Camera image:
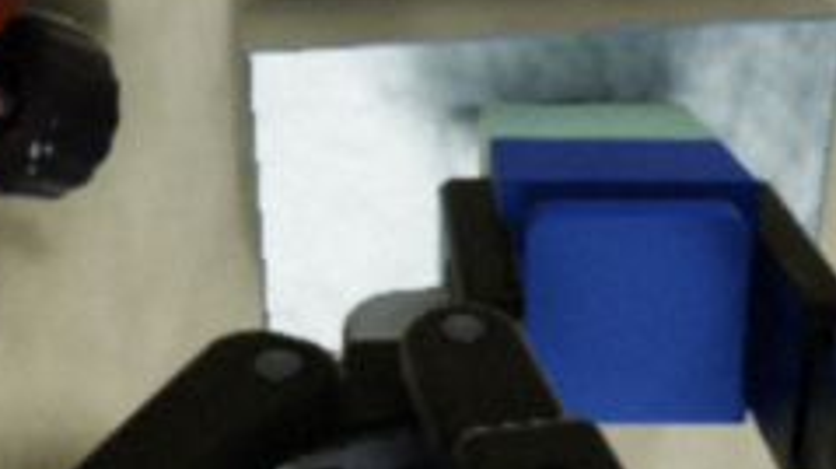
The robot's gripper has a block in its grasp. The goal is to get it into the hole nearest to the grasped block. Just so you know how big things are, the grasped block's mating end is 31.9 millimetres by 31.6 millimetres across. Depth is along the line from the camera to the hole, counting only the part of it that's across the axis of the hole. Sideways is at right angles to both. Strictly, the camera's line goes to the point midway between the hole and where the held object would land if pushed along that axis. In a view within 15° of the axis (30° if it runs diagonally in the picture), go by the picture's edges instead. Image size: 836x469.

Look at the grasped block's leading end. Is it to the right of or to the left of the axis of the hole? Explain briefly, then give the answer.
Leading end at (580,204), hole at (540,196)
Gap along the axis ≈ 7.5 mm
Pushed straight in, it lands at (568,182)
Its miss has a component of 31.7 px to the right
Scale that way ≈ 6.33 px/mm
Offset = 31.7 / 6.33 = 5.0 mm
Answer: Right

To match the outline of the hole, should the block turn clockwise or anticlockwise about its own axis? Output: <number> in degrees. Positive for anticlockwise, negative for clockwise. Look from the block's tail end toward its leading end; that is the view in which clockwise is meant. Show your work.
Across its leading end, its midline runs from (478,204) to (682,203)
Matched to the hole, that would run from (478,207) to (683,200)
So it's rolled about 2° clockwise
Answer: 2

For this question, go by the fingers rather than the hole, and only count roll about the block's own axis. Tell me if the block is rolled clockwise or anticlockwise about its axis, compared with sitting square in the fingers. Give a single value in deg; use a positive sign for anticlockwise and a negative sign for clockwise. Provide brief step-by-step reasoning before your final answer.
Across its leading end, its midline runs from (478,204) to (682,203)
Square in the fingers, that would run from (478,204) to (682,204)
So it's rolled about 0°
Answer: 0

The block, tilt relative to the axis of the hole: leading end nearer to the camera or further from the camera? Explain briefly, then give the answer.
If it were straight, the block would be seen about 32° from end-on
It's seen about 19° from end-on
Its tail end leans 32 - 19 = 13° nearer to the camera, so its leading end points further from the camera
Answer: Further

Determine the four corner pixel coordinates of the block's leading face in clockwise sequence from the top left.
(479,103), (688,102), (677,301), (476,302)

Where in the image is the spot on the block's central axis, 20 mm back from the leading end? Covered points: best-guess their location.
(602,247)

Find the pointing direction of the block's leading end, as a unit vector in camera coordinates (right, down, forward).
[-0.01, -0.23, 0.97]

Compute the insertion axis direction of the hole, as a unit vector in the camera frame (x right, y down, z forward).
[-0.12, -0.40, 0.91]
